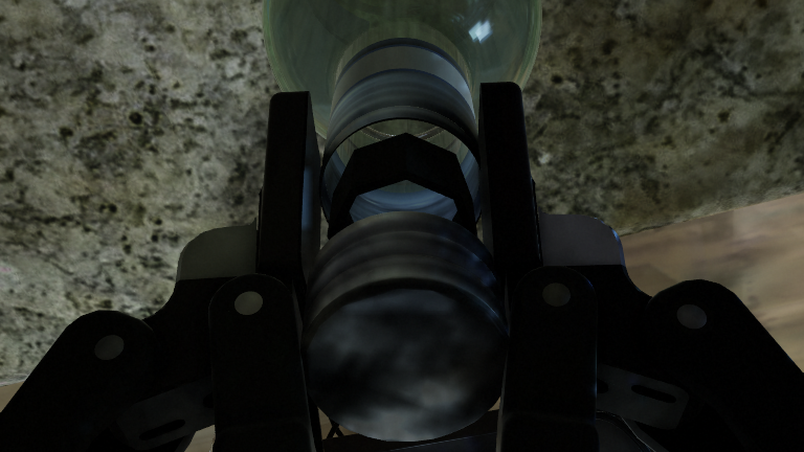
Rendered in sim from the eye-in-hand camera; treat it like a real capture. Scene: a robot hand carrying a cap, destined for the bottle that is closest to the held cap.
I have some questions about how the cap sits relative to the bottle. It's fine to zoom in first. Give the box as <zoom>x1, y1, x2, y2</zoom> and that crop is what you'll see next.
<zoom>280, 70, 590, 380</zoom>
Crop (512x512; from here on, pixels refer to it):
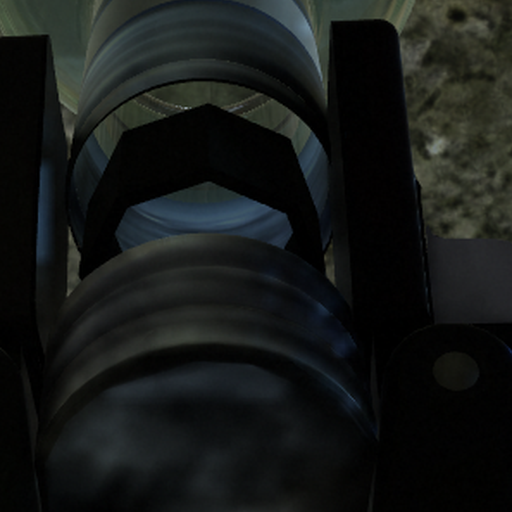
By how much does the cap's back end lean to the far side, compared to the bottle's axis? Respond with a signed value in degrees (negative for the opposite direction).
+4.2
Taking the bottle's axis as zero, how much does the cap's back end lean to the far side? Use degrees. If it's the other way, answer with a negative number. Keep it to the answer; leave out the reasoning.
+4.2
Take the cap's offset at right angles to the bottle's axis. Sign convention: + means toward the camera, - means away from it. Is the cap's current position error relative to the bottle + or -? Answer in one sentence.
The error is -.
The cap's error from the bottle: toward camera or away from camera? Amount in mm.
Away from camera, 3.1 mm.
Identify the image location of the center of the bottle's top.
[202, 280]
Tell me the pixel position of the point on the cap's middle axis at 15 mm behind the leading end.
[208, 469]
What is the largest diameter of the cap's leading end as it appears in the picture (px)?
317 px
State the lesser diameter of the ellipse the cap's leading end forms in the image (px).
253 px
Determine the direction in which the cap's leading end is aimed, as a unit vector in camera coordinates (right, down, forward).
[-0.02, -0.55, 0.83]
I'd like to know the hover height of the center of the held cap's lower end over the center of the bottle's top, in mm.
9.8 mm
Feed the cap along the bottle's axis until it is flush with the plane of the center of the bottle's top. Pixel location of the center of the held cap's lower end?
[204, 307]
